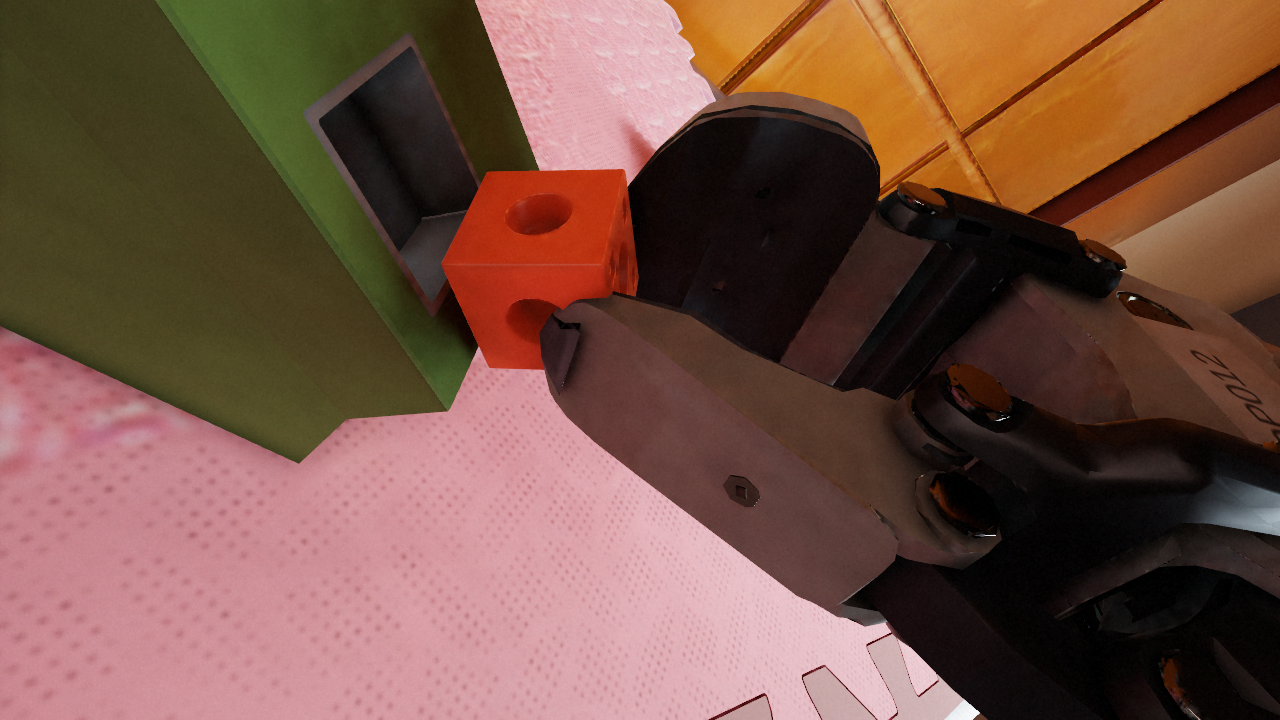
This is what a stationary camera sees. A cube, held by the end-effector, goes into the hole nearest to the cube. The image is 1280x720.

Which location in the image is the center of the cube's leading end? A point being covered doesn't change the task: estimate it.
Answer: [487, 271]
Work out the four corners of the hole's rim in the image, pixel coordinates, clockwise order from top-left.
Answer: [317, 120], [411, 44], [487, 208], [431, 304]
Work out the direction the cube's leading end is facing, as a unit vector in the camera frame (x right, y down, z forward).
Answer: [-0.99, -0.03, 0.14]
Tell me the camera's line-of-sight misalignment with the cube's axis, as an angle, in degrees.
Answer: 67°
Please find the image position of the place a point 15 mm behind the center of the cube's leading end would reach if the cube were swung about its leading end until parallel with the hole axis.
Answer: [586, 257]
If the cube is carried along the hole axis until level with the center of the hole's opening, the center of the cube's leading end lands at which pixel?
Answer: [463, 274]
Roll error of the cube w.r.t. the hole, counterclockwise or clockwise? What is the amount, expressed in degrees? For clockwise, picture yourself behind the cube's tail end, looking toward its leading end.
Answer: counterclockwise, 6°
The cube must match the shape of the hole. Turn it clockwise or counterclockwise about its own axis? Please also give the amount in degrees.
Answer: clockwise, 6°
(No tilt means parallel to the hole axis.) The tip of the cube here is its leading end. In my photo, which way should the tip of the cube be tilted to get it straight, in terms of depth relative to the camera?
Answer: Away from the camera
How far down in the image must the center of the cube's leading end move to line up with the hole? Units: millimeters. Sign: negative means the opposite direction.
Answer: -13.9
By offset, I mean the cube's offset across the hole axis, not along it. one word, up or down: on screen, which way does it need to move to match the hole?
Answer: up
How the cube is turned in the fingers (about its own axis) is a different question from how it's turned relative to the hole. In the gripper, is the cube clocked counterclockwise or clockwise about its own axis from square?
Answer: counterclockwise
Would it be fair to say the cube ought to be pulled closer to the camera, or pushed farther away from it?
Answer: pulled
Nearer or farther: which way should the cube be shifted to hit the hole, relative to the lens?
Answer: Nearer
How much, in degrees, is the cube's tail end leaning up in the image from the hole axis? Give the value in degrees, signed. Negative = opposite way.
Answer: -8
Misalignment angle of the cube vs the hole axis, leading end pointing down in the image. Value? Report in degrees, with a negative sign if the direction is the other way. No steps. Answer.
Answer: -8
